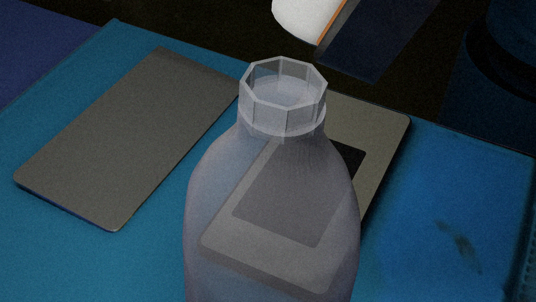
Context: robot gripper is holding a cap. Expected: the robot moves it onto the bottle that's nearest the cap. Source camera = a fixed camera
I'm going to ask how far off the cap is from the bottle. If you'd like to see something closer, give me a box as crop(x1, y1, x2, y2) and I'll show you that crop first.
crop(160, 0, 400, 240)
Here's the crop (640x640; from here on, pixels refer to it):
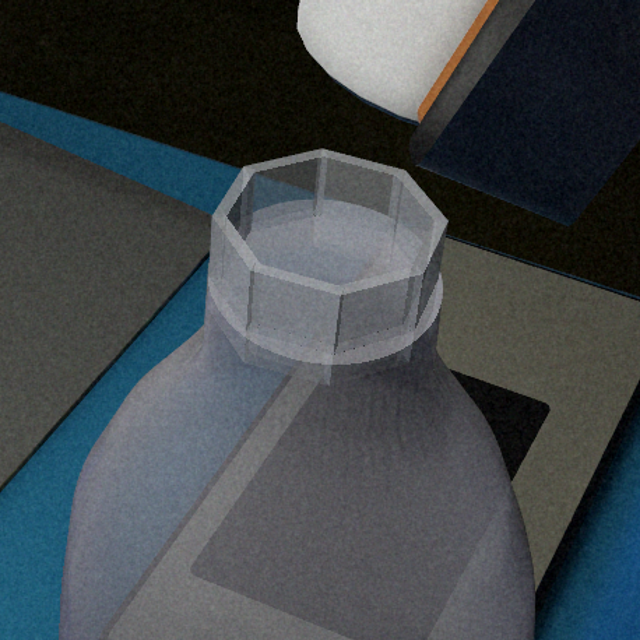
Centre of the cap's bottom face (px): (454, 61)
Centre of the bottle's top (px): (331, 217)
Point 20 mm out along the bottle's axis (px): (346, 52)
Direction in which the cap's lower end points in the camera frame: [-0.20, 0.76, 0.62]
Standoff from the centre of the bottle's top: 25 mm
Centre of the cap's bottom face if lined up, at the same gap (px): (350, 8)
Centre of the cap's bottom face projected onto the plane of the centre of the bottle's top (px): (424, 271)
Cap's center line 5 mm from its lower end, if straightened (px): (461, 13)
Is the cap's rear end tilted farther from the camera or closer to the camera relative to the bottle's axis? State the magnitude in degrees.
Farther, 5°
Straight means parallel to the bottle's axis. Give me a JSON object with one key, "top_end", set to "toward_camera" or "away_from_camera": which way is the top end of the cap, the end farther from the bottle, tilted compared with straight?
{"top_end": "away_from_camera"}
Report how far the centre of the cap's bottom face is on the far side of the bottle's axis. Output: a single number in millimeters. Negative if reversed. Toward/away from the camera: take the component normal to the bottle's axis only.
-7
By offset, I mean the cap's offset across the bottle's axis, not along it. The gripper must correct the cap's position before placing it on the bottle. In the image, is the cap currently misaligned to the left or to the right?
To the right
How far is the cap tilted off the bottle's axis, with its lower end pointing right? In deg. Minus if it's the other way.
-8
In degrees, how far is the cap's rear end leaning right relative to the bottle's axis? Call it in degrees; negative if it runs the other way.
8
